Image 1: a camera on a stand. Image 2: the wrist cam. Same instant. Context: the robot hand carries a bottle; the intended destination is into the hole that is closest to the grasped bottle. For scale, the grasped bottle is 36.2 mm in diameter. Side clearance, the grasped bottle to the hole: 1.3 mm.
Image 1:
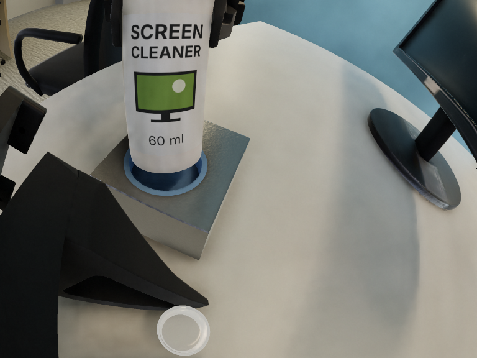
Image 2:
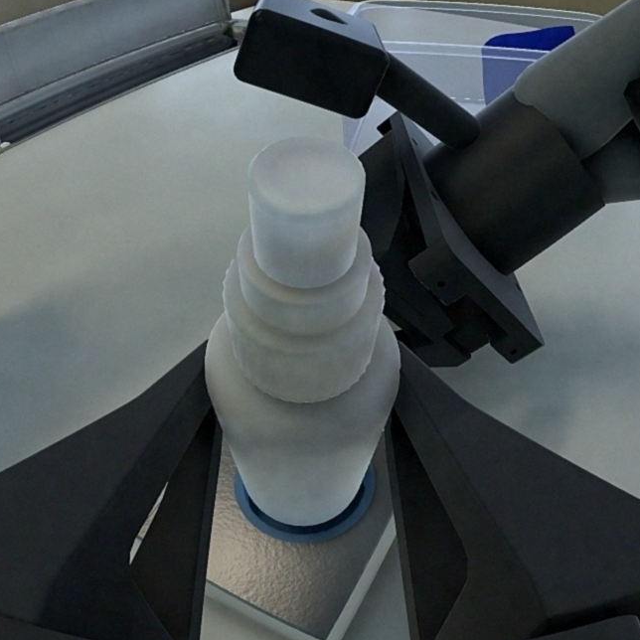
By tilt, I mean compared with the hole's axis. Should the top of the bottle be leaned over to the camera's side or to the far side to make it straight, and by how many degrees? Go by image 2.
To the far side, 13.5 degrees.

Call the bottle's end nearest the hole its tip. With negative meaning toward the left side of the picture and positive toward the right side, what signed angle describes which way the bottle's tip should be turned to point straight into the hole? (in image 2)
+2.8°
